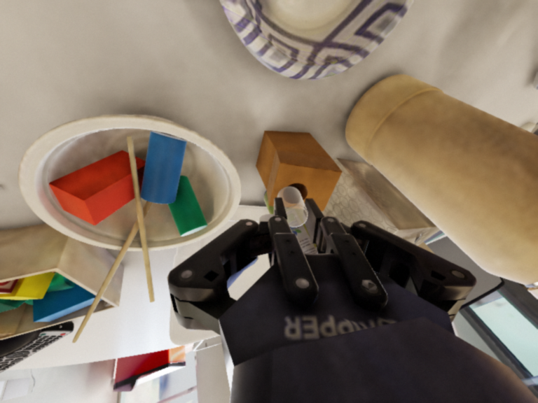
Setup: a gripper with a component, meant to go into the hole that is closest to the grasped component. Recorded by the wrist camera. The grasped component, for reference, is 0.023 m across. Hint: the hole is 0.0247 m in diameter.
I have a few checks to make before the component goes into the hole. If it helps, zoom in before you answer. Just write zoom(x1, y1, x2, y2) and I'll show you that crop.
zoom(240, 160, 340, 260)
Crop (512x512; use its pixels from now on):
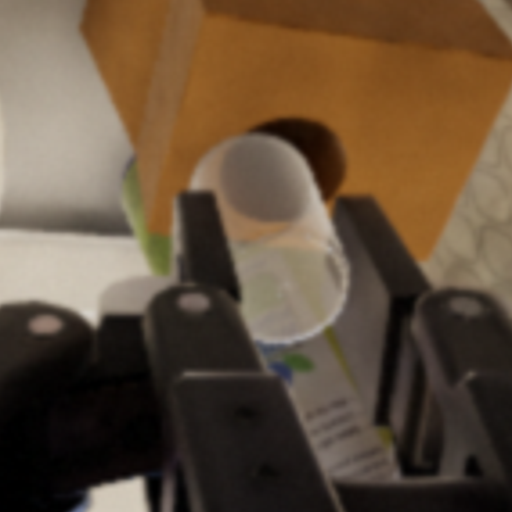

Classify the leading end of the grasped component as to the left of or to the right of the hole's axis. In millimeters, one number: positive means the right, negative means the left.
-6.9

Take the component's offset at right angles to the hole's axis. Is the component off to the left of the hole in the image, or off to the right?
It's off to the left.

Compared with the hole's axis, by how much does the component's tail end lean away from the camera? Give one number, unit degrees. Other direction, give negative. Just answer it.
-11

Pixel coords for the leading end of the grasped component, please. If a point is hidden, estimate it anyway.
(250, 190)

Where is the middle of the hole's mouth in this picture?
(283, 172)

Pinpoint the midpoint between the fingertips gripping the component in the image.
(269, 240)

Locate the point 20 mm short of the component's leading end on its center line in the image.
(267, 239)

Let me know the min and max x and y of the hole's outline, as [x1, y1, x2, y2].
[219, 117, 347, 222]

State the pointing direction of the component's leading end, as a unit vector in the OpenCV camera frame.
[-0.05, -0.44, 0.90]

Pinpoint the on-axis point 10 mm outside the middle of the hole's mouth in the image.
(293, 203)

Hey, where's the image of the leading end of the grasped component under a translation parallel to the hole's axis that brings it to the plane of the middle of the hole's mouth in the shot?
(246, 175)
